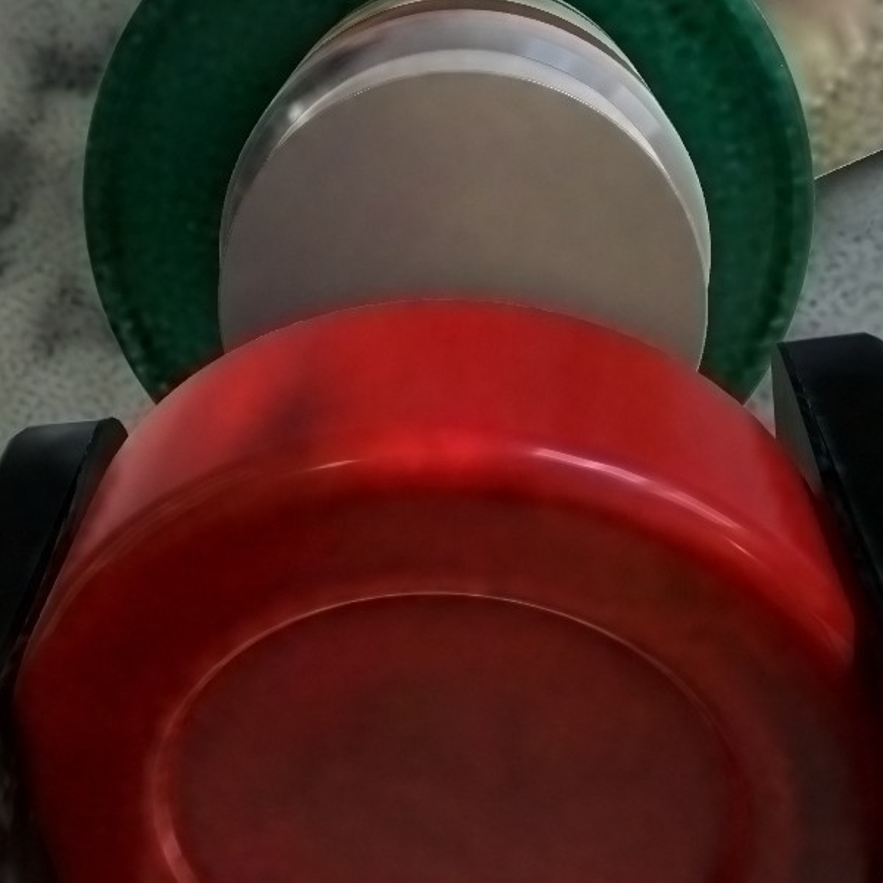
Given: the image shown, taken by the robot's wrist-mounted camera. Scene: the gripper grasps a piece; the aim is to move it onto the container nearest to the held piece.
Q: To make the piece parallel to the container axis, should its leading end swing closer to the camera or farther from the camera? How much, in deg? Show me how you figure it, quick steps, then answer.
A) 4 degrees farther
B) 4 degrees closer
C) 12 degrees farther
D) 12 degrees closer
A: If it were straight, the piece would be seen about 31° from end-on
It's seen about 43° from end-on
Its tail end leans 43 - 31 = 12° farther from the camera, so its leading end points closer to the camera
=> C
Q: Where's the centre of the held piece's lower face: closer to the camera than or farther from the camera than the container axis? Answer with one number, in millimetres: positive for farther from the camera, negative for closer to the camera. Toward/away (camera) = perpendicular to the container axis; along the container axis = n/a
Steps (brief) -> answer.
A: Leading end at [451, 626], container at [460, 312]
Gap along the axis ≈ 33.8 mm
Pushed straight on, it lands at [458, 399]
Its miss has a component of 86.5 px farther from the camera
Scale that way ≈ 11.68 px/mm
Offset = 86.5 / 11.68 = 7.4 mm
=> 7.4
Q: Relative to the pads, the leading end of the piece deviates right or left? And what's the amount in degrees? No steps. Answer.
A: right, 1 degree
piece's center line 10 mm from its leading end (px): [447, 769]
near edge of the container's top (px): [468, 67]
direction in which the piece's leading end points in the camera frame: [0.07, -0.40, 0.91]
